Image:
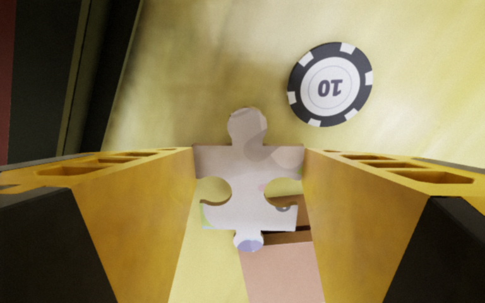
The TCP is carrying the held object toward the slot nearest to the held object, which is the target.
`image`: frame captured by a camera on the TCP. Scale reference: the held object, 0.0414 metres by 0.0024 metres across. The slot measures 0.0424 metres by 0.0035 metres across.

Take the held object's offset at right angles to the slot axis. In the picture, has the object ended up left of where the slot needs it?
Yes

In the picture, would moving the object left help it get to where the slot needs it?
No

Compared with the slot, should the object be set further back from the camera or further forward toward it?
Further back

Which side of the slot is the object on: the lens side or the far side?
the lens side

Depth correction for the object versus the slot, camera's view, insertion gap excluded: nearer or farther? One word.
farther

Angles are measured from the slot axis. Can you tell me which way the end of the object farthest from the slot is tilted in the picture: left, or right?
Right

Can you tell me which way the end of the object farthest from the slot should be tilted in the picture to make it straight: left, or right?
Left

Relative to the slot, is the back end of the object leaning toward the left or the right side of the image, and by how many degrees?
Toward the right side, 7 degrees

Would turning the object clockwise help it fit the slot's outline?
No.

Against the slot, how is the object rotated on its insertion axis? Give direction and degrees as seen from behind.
Clockwise 2°
